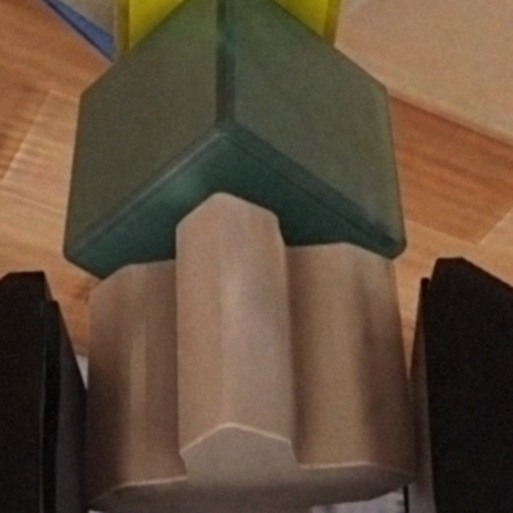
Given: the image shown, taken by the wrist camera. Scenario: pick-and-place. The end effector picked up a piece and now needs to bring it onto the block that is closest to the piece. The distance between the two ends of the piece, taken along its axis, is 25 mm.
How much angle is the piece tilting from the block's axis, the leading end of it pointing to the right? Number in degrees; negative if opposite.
-1

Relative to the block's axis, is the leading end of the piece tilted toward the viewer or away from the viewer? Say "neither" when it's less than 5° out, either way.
toward

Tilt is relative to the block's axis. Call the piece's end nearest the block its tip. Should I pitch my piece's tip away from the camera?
Yes.

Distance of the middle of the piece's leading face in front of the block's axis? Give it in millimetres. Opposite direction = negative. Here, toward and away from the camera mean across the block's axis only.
5.2

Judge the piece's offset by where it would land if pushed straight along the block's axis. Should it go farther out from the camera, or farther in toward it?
Farther out from the camera, 5.2 mm.

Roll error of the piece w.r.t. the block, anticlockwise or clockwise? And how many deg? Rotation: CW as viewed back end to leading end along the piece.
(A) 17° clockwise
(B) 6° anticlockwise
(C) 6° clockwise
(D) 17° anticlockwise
B

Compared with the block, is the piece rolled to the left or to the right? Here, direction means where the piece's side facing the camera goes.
left
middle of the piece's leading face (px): x=241, y=276
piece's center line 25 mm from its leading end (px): x=251, y=494
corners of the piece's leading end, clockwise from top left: x=85, y=292, x=218, y=187, x=401, y=260, x=260, y=348
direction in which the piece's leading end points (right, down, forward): [-0.05, -0.86, 0.52]
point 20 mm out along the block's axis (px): x=237, y=398
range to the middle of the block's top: 15.0 cm
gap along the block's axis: 7.4 mm
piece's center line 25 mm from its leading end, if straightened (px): x=245, y=472
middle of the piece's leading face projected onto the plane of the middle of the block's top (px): x=240, y=227
